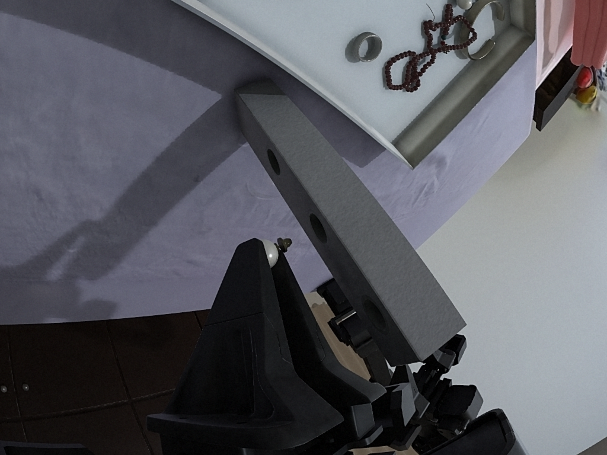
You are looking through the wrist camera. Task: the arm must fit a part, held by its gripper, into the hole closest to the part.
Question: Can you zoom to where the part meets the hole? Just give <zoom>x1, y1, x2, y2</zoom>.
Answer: <zoom>230, 180, 330, 280</zoom>
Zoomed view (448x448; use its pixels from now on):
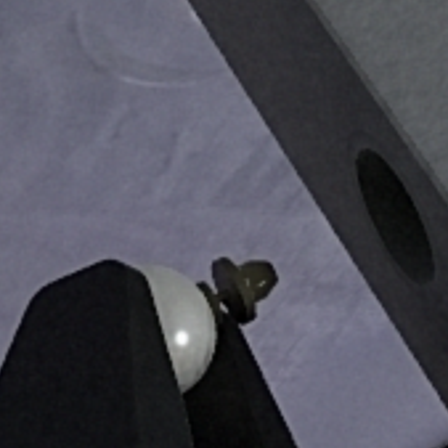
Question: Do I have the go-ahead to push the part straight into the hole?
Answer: Not yet. Tilt the part's back end 8° to the far side, pivoting on its leading end. Then push it straight in.
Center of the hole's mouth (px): [394, 217]
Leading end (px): [273, 271]
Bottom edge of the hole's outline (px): [427, 286]
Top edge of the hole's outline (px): [360, 149]
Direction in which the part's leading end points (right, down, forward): [0.83, -0.40, 0.38]
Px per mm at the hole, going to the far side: 3.0
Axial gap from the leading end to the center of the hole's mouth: 13.3 mm
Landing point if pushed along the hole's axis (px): [392, 213]
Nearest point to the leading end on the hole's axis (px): [275, 275]
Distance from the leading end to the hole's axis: 0.5 mm
